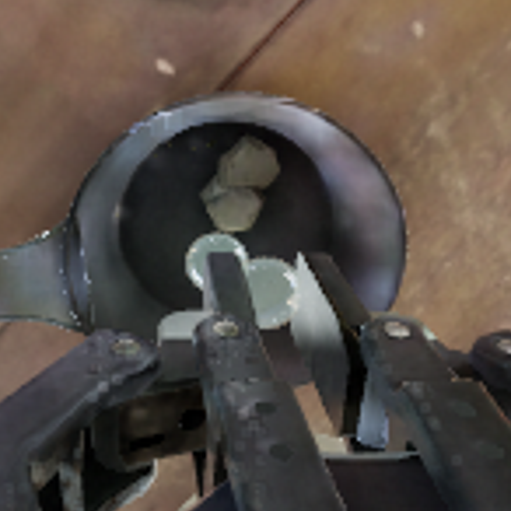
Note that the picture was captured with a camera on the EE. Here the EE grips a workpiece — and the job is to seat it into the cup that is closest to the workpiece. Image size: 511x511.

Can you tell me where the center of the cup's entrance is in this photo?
(233, 260)
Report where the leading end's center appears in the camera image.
(261, 286)
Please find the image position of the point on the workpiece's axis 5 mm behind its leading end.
(264, 297)
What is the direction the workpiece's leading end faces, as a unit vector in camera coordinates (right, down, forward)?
[-0.01, -0.48, 0.88]
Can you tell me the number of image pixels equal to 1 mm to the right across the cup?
3.9
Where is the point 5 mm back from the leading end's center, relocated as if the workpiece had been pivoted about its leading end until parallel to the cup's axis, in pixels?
(263, 293)
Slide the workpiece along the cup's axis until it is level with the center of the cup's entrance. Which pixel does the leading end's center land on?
(258, 273)
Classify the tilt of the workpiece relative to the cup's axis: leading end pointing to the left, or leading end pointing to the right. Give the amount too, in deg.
Left, 1°
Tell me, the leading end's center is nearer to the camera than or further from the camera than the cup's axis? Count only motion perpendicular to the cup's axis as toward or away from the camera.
Further
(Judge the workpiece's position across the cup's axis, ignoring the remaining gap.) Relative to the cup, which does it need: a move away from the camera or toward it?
toward
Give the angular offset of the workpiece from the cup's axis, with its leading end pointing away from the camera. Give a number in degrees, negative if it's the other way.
-14
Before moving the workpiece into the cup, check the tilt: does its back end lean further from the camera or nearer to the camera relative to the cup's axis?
Further
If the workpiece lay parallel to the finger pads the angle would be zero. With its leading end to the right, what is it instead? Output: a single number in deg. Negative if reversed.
1
